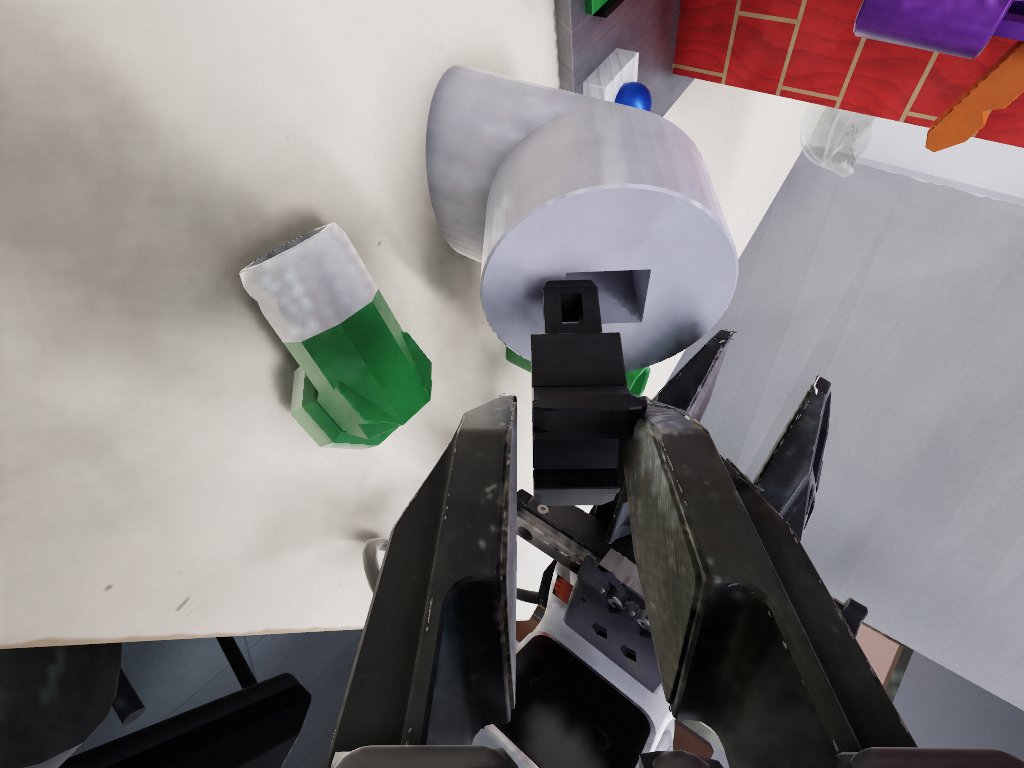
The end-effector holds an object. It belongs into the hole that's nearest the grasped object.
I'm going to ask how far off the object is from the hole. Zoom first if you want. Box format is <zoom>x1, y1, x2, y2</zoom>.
<zoom>380, 110, 790, 520</zoom>
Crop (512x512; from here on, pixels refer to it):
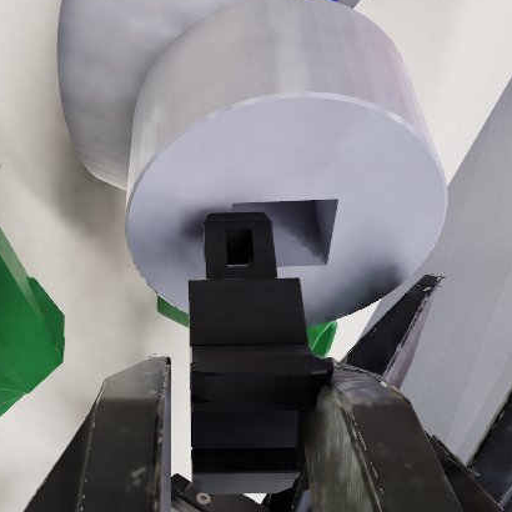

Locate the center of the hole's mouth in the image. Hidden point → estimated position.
(281, 235)

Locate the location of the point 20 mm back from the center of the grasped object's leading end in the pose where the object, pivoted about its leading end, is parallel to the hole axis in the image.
(240, 308)

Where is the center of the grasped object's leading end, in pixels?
(235, 226)

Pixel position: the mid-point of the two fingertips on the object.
(242, 345)

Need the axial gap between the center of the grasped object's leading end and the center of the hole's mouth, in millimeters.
1.7 mm

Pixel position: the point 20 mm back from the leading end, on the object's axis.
(241, 315)

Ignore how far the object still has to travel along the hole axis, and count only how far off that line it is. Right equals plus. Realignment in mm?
8.5 mm

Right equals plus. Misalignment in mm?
-8.5 mm

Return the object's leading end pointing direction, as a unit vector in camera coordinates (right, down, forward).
[0.00, -0.85, 0.53]

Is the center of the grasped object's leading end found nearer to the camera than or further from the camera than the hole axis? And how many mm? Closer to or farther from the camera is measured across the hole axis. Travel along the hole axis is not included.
Nearer, 5.3 mm

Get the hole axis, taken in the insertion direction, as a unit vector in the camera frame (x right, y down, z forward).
[0.02, -0.80, 0.60]

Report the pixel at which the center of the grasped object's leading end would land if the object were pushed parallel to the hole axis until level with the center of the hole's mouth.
(234, 220)

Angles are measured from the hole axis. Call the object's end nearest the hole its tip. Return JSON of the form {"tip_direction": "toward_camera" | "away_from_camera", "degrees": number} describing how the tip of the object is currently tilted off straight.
{"tip_direction": "toward_camera", "degrees": 5}

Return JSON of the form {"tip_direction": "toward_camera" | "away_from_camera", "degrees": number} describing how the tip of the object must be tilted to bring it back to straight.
{"tip_direction": "away_from_camera", "degrees": 5}

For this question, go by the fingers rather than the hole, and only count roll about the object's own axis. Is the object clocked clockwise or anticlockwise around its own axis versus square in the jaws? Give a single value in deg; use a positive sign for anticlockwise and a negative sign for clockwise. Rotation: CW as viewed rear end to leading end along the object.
1

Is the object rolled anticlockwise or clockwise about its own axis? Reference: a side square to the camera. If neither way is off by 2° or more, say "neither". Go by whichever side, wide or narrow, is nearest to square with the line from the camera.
Clockwise

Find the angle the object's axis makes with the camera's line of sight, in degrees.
48°

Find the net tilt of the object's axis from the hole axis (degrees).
5°
